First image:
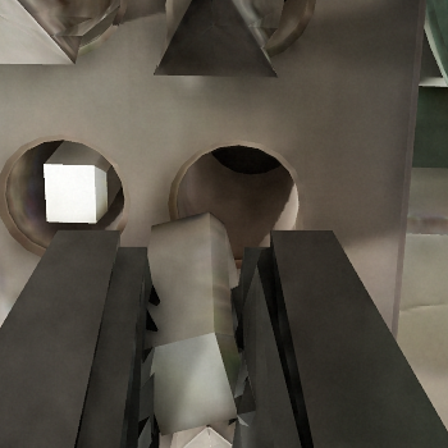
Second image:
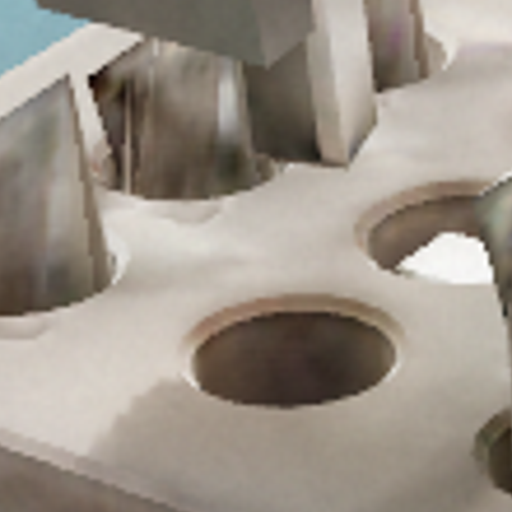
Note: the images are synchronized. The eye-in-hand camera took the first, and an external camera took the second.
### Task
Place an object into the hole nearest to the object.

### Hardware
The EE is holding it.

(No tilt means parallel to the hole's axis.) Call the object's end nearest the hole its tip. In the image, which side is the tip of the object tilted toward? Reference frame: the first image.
Left
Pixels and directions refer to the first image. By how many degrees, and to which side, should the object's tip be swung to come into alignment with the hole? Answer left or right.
5 degrees, right
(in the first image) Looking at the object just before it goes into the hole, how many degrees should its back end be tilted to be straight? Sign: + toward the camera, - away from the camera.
-3°
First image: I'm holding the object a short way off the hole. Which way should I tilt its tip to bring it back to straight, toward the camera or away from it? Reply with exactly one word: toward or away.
toward
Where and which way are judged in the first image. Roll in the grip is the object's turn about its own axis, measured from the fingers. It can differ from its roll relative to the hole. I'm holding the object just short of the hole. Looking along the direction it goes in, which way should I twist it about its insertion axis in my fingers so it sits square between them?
Clockwise
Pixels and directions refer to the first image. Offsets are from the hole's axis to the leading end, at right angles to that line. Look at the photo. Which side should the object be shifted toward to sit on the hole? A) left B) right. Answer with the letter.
B
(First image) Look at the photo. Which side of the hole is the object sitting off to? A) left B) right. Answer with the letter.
A
